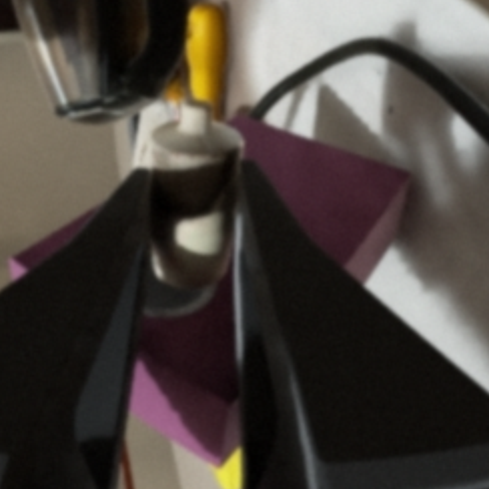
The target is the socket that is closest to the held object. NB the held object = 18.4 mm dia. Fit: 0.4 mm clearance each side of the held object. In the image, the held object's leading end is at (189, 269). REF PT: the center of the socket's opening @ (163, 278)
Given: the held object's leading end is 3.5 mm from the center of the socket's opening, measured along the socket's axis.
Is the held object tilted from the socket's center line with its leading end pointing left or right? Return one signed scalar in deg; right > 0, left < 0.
-1
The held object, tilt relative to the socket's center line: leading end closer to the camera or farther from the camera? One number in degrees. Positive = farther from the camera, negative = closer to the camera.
-7
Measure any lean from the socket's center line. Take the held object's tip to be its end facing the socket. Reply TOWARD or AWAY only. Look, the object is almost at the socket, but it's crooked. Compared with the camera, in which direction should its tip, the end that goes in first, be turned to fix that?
AWAY
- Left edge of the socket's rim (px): (119, 277)
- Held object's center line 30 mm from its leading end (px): (195, 145)
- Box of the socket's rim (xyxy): [120, 250, 207, 309]
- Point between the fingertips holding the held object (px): (194, 186)
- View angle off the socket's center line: 45°
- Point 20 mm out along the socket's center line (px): (163, 208)
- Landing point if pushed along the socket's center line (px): (189, 280)
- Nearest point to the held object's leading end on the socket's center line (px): (163, 267)
